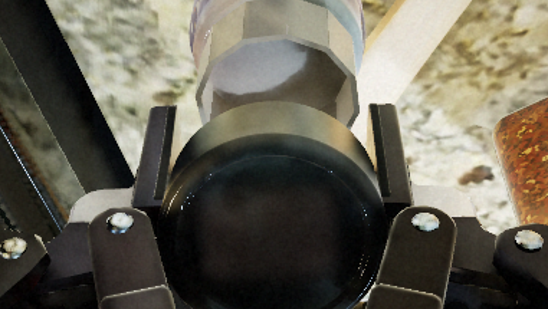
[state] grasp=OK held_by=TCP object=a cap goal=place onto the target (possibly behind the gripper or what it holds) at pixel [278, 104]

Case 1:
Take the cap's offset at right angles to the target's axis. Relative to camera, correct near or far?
Near

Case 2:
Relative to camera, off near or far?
Far

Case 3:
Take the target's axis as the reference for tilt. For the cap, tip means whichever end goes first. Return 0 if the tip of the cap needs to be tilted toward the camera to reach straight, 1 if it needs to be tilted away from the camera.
0
